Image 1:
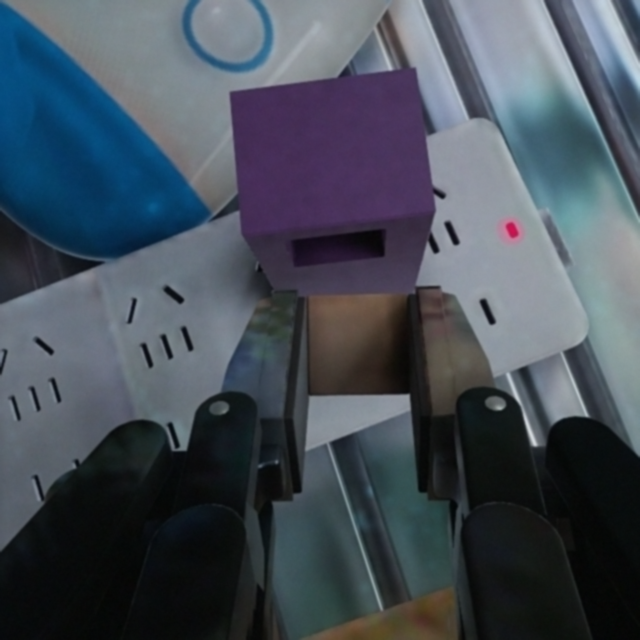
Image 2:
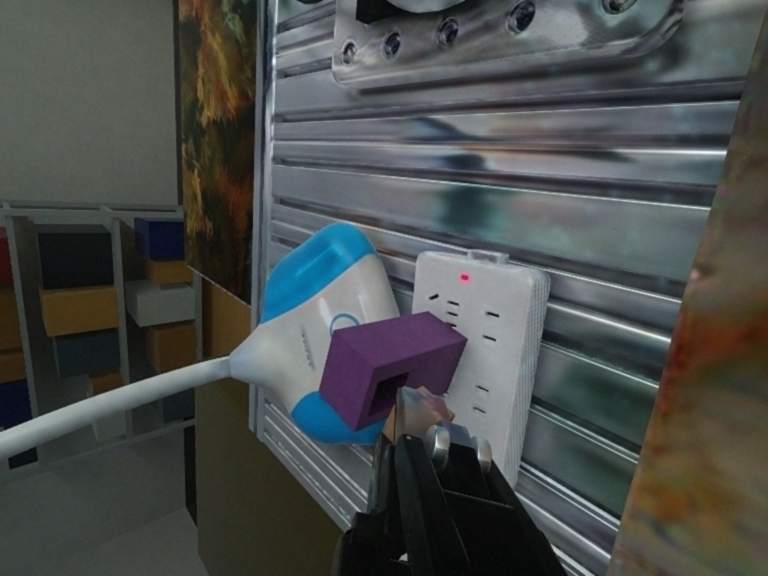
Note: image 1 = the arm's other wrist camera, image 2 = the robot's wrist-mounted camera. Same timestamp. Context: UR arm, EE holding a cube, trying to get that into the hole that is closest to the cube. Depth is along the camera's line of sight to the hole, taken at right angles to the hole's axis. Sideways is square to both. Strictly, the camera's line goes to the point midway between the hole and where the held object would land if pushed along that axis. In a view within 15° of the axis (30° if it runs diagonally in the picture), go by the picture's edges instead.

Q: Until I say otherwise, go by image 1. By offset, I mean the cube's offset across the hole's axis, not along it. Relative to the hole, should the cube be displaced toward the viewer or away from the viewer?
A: Away from the viewer

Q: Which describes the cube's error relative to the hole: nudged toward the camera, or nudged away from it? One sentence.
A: It's nudged toward the camera.

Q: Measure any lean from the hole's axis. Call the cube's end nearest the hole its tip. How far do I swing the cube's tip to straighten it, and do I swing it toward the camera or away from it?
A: 5.6°, away from the camera

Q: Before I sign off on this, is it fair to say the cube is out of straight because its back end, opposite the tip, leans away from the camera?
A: Yes

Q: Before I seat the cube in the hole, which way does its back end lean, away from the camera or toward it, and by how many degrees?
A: Away from the camera, by 5.6 degrees.

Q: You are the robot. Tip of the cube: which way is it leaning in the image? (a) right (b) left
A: a

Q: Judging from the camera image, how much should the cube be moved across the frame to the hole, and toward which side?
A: 3 mm toward the left
